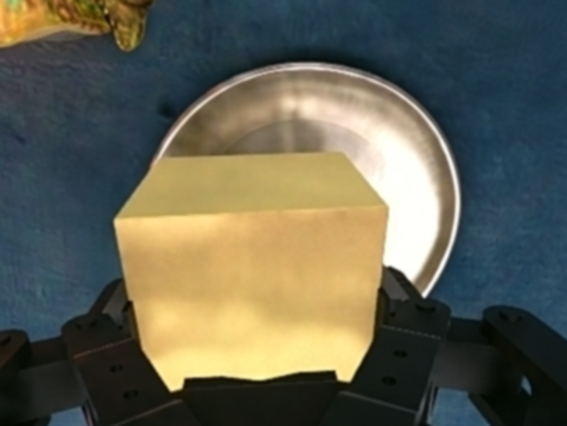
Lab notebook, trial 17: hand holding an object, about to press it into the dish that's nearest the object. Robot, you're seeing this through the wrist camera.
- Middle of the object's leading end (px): (254, 237)
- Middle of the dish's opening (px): (300, 237)
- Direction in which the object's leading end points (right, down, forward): [-0.05, -0.46, 0.89]
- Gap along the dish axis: 3 mm
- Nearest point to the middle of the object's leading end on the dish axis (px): (300, 240)
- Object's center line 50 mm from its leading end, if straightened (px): (248, 296)
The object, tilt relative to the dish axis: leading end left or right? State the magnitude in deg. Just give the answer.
Left, 4°
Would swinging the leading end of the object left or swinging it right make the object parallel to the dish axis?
Right
